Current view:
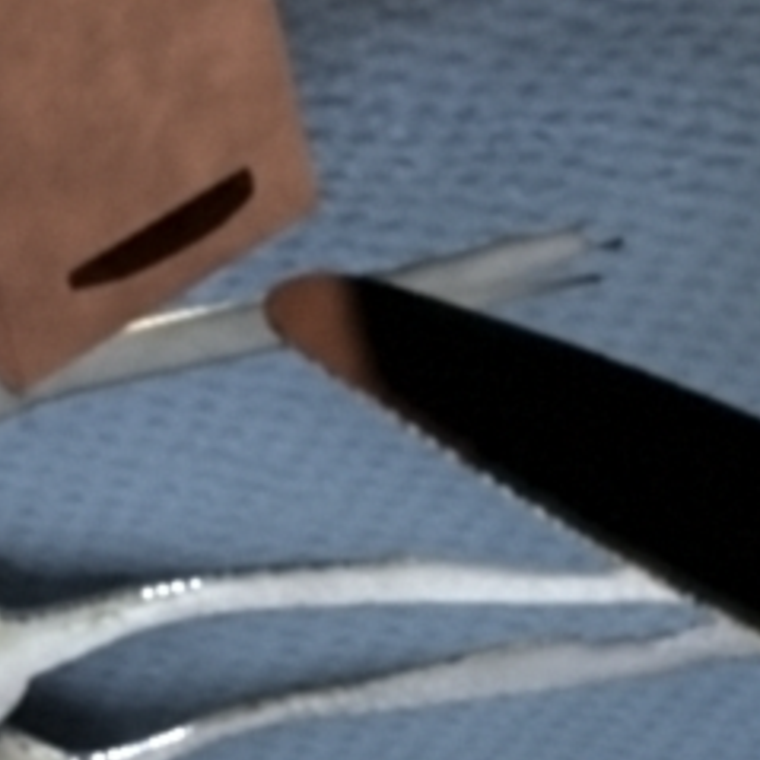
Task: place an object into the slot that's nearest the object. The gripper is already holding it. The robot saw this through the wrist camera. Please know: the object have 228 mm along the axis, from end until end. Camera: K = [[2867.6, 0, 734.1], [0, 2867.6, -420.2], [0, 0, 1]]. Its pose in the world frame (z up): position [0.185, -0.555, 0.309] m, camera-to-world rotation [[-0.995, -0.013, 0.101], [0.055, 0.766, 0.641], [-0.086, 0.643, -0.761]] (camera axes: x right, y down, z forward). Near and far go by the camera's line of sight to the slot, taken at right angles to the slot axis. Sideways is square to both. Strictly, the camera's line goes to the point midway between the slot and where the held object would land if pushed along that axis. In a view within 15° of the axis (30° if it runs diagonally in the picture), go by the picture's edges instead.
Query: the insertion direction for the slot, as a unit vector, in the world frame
[0.79, 0.31, -0.52]
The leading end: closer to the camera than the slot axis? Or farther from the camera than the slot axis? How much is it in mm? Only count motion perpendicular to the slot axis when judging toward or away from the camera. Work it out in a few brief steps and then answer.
Leading end at [278, 287], slot at [165, 237]
Gap along the axis ≈ 3.7 mm
Pushed straight in, it lands at [250, 274]
Its miss has a component of 93.2 px farther from the camera
Scale that way ≈ 9.16 px/mm
Offset = 93.2 / 9.16 = 10.2 mm
Answer: farther, 10.2 mm
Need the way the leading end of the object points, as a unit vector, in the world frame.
[0.79, 0.30, -0.54]
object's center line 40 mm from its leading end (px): [613, 449]
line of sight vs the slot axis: 40°
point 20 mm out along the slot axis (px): [321, 307]
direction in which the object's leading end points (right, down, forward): [-0.72, -0.13, 0.68]
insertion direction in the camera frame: [-0.73, -0.11, 0.68]
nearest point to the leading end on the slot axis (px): [192, 249]
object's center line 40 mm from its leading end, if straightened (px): [617, 437]
